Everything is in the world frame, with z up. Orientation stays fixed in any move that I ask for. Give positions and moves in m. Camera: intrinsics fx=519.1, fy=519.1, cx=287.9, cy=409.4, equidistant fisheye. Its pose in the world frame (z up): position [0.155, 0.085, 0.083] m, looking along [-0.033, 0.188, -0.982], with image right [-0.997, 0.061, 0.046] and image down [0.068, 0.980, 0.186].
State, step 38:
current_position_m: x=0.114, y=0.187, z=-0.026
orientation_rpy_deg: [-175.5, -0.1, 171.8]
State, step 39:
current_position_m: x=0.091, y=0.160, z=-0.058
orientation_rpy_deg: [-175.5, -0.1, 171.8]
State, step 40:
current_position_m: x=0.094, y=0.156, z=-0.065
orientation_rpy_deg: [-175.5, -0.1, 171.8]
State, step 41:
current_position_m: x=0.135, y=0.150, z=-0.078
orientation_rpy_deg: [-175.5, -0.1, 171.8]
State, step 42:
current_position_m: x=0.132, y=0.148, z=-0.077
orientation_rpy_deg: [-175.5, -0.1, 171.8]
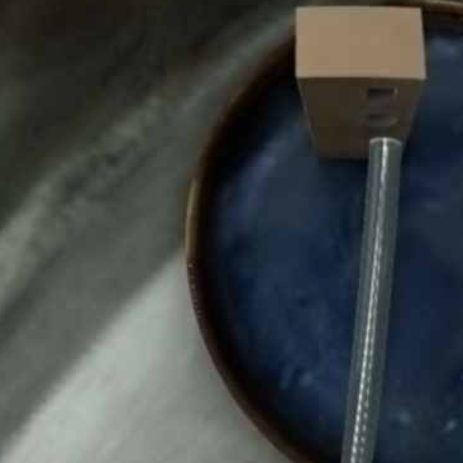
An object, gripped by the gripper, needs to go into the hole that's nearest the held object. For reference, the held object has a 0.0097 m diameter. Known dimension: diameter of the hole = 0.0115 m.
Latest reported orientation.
[-175.5, -0.1, 171.8]
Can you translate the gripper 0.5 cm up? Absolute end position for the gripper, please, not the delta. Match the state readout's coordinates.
x=0.132, y=0.148, z=-0.072
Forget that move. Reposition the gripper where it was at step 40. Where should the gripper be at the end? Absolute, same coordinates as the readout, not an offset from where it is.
x=0.094, y=0.156, z=-0.065
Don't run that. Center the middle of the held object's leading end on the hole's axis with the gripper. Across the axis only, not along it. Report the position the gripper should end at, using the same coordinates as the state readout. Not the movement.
x=0.134, y=0.148, z=-0.080
